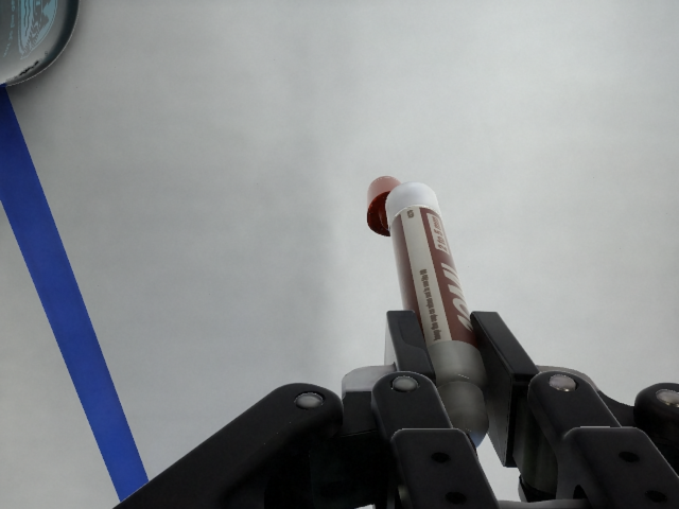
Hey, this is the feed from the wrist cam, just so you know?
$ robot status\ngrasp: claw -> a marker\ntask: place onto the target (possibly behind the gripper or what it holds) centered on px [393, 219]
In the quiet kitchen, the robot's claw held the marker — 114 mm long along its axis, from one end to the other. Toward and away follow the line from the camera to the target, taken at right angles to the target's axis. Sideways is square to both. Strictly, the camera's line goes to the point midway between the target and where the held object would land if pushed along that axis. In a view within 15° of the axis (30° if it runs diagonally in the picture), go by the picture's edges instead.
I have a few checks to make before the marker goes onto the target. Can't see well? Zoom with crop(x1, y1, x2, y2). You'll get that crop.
crop(330, 120, 470, 260)
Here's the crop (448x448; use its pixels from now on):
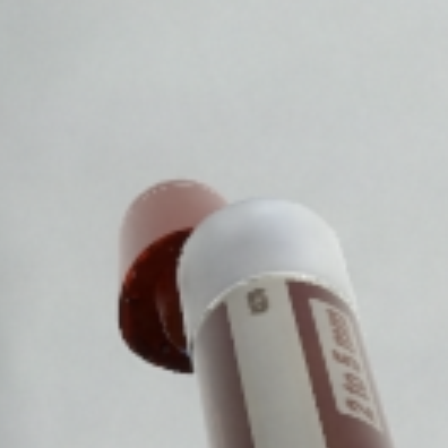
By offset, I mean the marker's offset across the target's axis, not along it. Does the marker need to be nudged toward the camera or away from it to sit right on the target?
Away from it
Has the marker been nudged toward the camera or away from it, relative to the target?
Toward it
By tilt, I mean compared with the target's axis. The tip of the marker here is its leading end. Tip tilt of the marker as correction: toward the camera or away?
As correction, the tip should be tilted 8° away from the camera.
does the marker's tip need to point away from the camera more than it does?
yes
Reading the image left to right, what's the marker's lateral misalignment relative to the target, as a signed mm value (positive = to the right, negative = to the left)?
+7.5 mm
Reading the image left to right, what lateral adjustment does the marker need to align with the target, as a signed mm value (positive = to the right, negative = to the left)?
-7.5 mm
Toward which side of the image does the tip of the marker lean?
Right
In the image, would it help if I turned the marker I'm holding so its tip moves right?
No
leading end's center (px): [259, 269]
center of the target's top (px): [204, 320]
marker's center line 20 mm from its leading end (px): [281, 367]
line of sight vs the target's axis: 23 deg
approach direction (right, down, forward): [-0.04, -0.42, 0.90]
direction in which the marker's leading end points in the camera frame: [-0.02, -0.55, 0.83]
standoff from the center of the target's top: 8.5 mm
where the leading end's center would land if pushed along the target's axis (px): [248, 242]
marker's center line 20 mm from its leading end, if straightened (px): [287, 341]
